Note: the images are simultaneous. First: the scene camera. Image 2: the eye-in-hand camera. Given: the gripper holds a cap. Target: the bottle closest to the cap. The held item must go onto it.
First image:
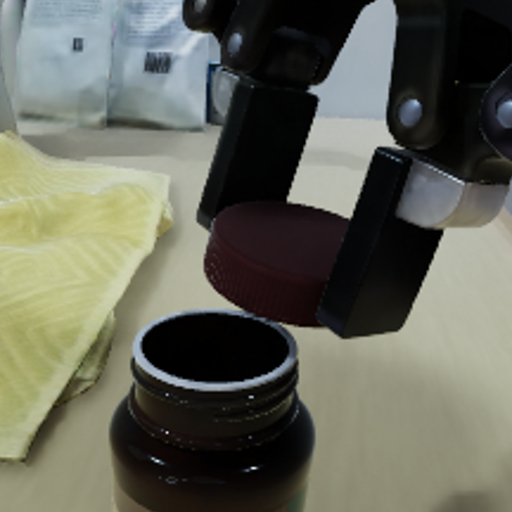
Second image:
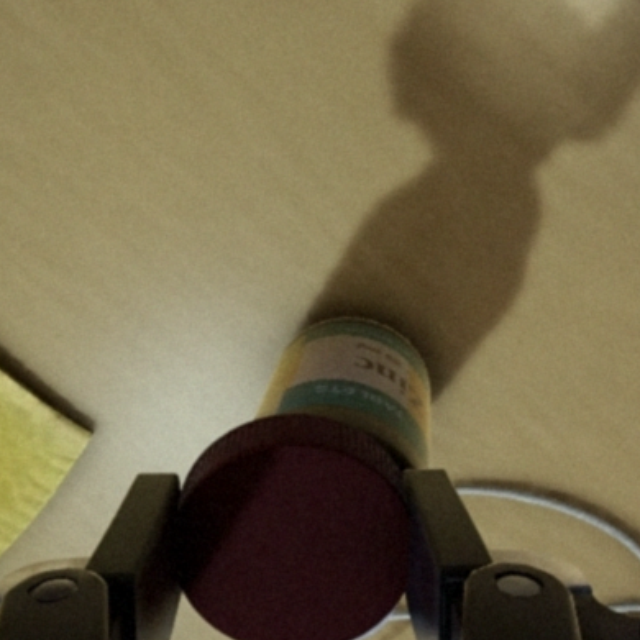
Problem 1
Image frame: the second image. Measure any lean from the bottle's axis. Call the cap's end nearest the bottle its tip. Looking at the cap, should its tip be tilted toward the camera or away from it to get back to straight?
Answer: toward
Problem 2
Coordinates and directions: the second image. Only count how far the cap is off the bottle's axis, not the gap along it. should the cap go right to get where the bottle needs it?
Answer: yes
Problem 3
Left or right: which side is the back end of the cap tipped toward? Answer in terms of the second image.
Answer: Right
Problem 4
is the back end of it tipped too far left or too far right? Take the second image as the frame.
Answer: right
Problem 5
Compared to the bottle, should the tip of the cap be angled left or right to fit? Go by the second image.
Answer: Right.
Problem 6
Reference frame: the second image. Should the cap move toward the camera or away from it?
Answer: away
